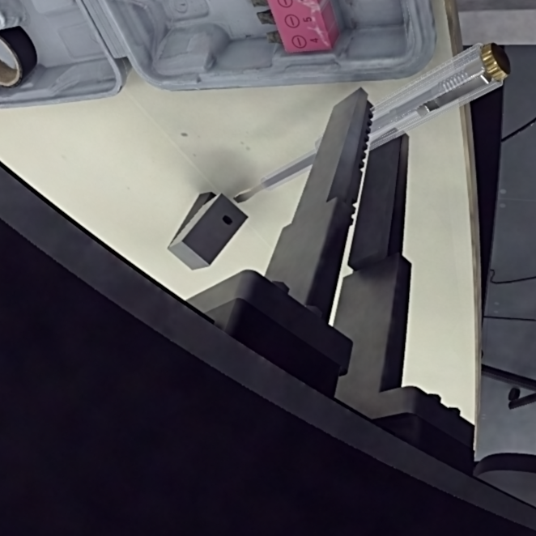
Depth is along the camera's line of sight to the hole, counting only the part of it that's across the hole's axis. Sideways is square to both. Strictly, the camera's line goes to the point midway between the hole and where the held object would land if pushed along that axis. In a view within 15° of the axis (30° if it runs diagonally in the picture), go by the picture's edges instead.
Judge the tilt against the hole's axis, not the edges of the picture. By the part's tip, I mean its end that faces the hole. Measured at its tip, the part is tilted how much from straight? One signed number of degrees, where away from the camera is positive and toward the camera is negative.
-18°

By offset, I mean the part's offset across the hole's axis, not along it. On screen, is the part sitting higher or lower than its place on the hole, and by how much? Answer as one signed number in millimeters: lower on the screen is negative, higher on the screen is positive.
+6 mm

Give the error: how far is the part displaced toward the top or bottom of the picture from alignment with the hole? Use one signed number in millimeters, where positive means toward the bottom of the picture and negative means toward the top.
-6 mm
